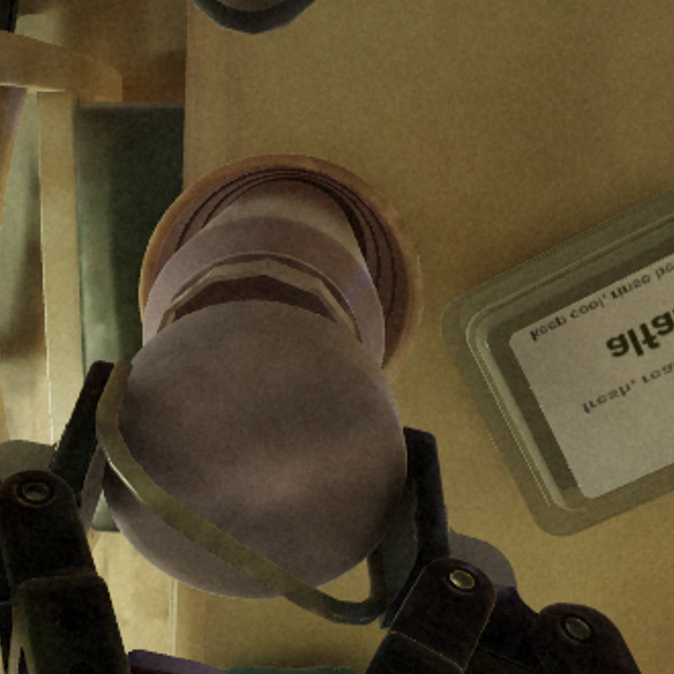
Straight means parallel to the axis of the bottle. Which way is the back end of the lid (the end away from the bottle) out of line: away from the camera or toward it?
Away from the camera

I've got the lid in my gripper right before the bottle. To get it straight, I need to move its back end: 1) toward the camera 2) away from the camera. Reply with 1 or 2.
1

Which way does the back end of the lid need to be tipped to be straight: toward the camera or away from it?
The back end needs to be tipped toward the camera.

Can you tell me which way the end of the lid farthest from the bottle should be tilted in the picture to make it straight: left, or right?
Left

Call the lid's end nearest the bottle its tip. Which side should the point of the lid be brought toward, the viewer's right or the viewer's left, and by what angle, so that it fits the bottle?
The viewer's right, 3°

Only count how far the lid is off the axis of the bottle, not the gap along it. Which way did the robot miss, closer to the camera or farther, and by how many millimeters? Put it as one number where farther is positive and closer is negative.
+2 mm

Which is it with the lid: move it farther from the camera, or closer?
Move it closer to the camera, 2 mm.

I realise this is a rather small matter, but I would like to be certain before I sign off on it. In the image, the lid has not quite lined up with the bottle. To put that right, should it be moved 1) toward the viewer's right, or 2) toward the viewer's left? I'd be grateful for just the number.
2
